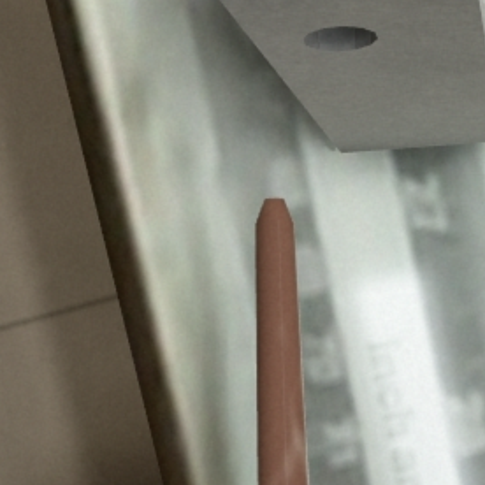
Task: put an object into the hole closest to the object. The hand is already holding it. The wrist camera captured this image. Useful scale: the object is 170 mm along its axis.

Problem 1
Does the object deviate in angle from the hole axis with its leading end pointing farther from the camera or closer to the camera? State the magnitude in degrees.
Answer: 5° closer
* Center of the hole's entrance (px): [340, 39]
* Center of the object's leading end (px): [274, 198]
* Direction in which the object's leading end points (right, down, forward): [-0.03, -0.99, -0.17]
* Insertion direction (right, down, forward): [-0.02, -1.00, -0.08]
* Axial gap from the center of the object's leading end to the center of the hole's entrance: 12.0 mm
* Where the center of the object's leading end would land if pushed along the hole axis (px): [270, 44]
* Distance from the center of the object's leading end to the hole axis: 5.6 mm
